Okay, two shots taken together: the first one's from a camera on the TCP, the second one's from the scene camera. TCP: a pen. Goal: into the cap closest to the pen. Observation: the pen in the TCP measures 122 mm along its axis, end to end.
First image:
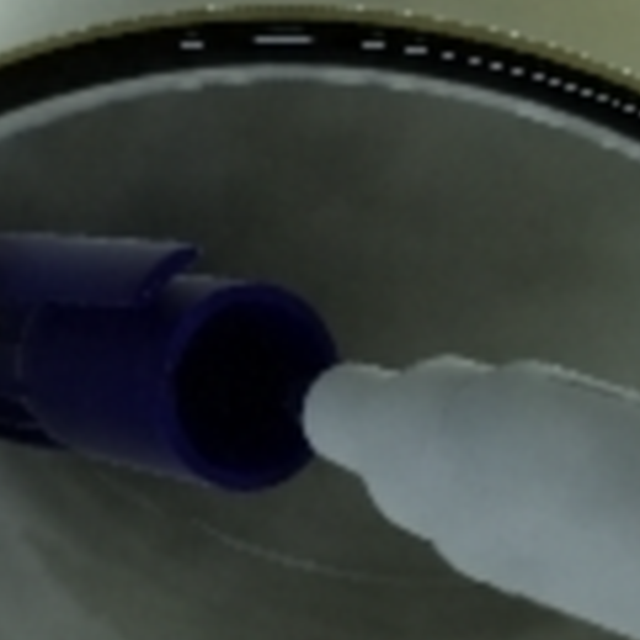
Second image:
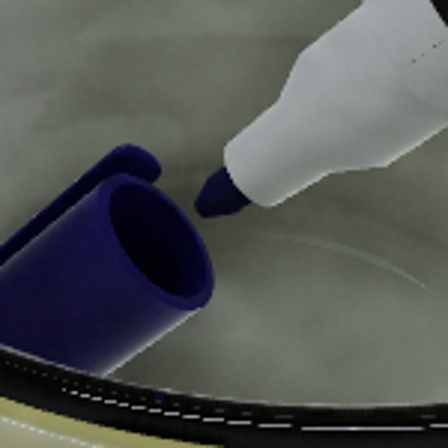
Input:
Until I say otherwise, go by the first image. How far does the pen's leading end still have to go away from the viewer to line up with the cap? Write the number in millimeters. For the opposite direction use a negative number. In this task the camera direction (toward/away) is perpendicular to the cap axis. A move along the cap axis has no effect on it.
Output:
-0.2
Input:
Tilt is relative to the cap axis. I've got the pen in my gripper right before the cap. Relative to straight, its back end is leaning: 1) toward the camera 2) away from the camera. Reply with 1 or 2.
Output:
2
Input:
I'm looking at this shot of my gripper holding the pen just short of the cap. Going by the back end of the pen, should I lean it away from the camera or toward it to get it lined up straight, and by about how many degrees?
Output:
Toward the camera, 2°
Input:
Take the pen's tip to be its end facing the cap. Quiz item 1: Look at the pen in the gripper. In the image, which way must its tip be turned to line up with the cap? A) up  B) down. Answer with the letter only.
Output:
B
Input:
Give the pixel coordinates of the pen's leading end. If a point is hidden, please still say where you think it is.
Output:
(291, 392)
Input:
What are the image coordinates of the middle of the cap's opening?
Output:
(252, 387)
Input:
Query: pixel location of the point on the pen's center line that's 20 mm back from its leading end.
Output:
(443, 447)
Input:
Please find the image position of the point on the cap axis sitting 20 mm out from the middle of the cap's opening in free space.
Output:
(395, 410)
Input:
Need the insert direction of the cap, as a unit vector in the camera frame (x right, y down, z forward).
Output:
[-0.51, -0.06, 0.86]
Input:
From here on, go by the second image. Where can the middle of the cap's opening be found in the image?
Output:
(158, 239)
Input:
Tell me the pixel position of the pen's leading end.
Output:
(198, 211)
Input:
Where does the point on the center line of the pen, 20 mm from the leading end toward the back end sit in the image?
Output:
(351, 102)
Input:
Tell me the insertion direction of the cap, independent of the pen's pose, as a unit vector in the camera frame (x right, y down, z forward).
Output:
[-0.63, 0.58, 0.52]
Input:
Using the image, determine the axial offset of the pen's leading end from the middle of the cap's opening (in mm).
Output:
5.4
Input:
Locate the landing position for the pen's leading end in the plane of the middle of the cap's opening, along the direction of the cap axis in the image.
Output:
(160, 240)
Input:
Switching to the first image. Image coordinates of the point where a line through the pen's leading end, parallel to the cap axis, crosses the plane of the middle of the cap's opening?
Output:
(255, 386)
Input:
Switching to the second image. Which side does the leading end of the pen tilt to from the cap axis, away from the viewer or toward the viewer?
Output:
away
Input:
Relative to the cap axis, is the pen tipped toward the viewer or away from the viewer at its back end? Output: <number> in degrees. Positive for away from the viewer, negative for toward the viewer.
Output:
-6
